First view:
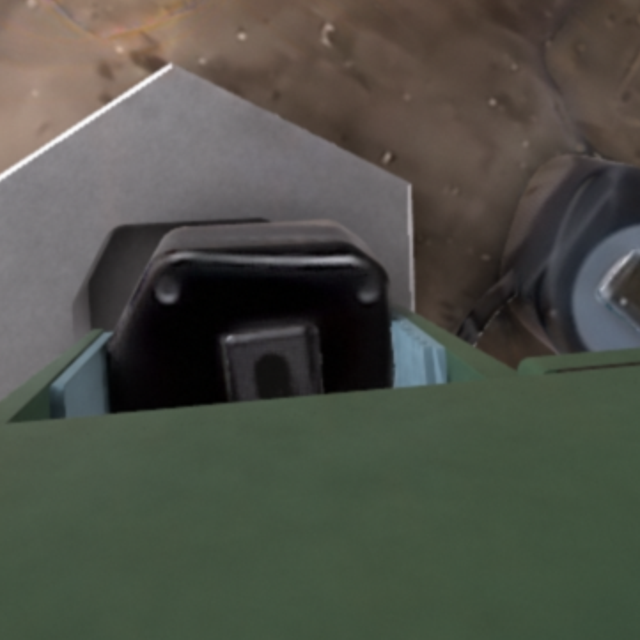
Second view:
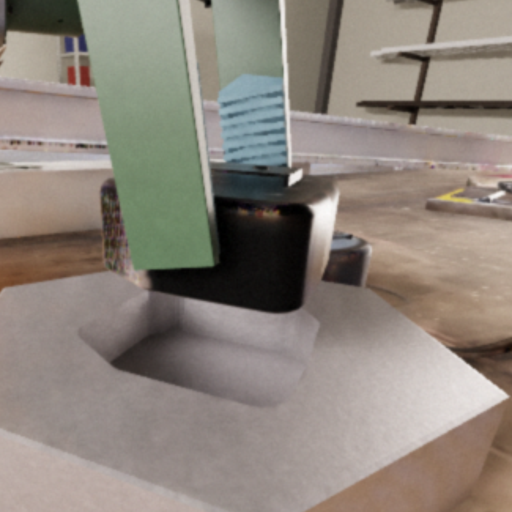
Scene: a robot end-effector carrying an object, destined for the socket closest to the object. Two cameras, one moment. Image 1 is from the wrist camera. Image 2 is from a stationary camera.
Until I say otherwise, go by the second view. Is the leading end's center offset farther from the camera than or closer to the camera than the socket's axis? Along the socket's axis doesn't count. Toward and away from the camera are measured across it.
farther

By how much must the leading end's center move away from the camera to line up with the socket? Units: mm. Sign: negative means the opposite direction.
-19.3
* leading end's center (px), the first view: (250, 336)
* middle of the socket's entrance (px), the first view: (189, 328)
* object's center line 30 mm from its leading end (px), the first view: (253, 388)
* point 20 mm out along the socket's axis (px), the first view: (184, 357)
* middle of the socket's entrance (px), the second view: (203, 329)
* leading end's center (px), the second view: (220, 267)
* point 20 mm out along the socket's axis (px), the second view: (207, 269)
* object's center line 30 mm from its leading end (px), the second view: (226, 175)
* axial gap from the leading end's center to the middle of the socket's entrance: 15.3 mm
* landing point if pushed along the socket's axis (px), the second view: (217, 308)
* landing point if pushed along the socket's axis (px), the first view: (249, 315)

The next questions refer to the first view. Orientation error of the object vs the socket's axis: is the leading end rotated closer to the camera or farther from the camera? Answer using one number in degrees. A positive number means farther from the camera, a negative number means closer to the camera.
0
